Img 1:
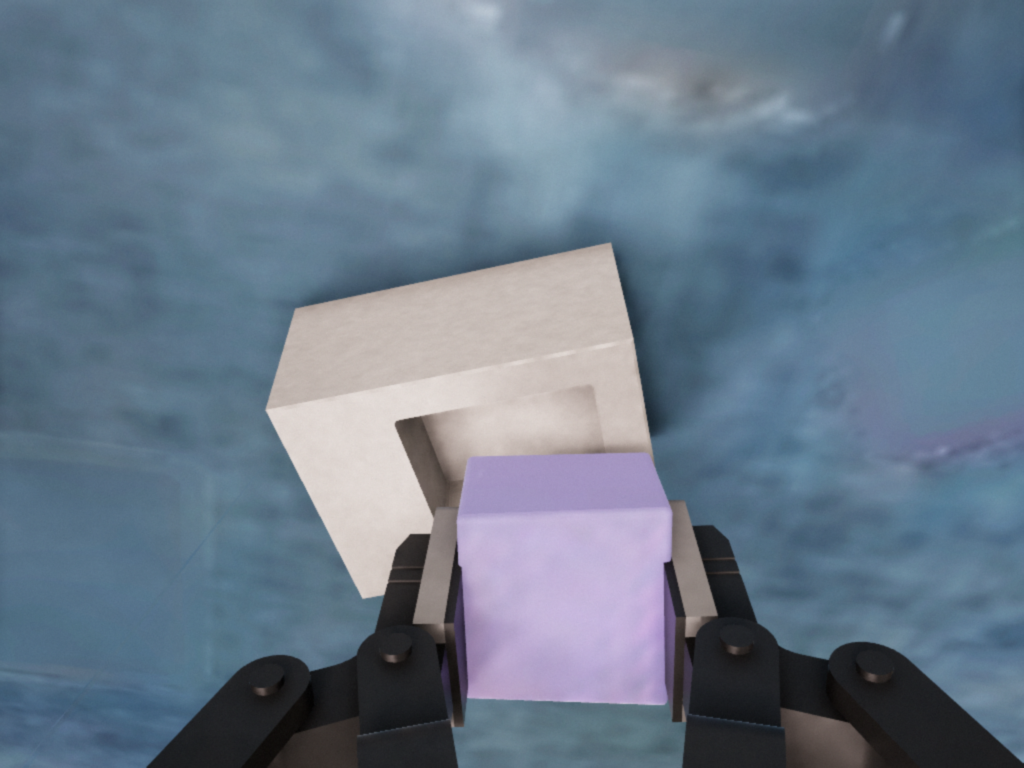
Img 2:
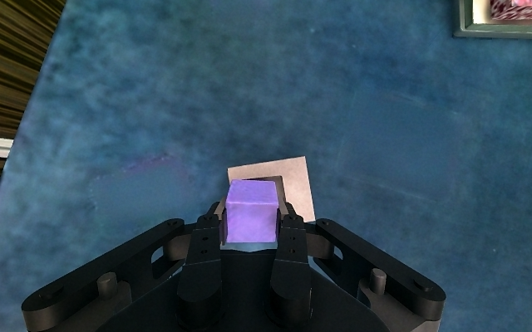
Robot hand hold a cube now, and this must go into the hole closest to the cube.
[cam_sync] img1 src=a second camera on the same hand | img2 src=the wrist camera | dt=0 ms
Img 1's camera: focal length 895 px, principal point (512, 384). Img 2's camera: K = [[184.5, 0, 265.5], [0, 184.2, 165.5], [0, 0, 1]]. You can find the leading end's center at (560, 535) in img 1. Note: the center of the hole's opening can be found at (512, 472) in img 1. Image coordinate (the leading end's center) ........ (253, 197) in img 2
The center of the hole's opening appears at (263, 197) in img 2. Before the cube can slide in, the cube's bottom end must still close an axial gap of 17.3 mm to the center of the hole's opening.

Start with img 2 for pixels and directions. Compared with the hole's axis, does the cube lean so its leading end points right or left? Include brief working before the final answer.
Leading end at (253, 197)
30 mm back along its center line: (252, 219)
If it were straight, that would be at (250, 202)
The difference has a component of 1.4 px right
At about 1.36 px/mm, that's 1.4 / 1.36 = 1.0 mm
Its rear end leans asin(1.0 / 30) = 2° that way, so its leading end points left
Answer: left

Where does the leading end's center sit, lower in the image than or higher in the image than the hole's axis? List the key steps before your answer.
Leading end at (253, 197), hole at (263, 197)
Gap along the axis ≈ 17.3 mm
Pushed straight in, it lands at (254, 195)
Its miss has a component of 2.8 px up in the image
Scale that way ≈ 1.02 px/mm
Offset = 2.8 / 1.02 = 2.7 mm
Answer: higher

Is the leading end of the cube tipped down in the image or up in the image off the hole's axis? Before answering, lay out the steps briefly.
Leading end at (253, 197)
30 mm back along its center line: (252, 219)
If it were straight, that would be at (250, 202)
The difference has a component of 18.4 px down in the image
At about 1.37 px/mm, that's 18.4 / 1.37 = 13.4 mm
Its rear end leans asin(13.4 / 30) = 27° that way, so its leading end points up in the image
Answer: up

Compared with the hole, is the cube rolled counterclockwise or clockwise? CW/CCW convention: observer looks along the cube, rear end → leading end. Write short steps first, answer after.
Across its leading end, its midline runs from (231, 196) to (274, 197)
Matched to the hole, that would run from (232, 200) to (274, 194)
So it's rolled about 10° clockwise
Answer: clockwise
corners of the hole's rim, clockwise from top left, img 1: (393, 421), (592, 383), (620, 518), (444, 548)
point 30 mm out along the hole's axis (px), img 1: (517, 576)
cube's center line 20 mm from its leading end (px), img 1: (561, 573)
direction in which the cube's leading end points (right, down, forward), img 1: [0.04, -0.20, 0.98]
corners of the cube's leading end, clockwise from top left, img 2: (230, 179), (275, 179), (273, 213), (232, 213)
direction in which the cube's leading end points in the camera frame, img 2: [-0.04, -0.40, 0.91]
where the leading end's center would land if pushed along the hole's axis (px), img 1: (555, 478)

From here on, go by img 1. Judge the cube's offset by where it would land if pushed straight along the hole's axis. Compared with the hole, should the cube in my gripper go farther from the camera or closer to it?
It should go closer to the camera.

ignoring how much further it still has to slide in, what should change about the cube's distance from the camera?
make it closer
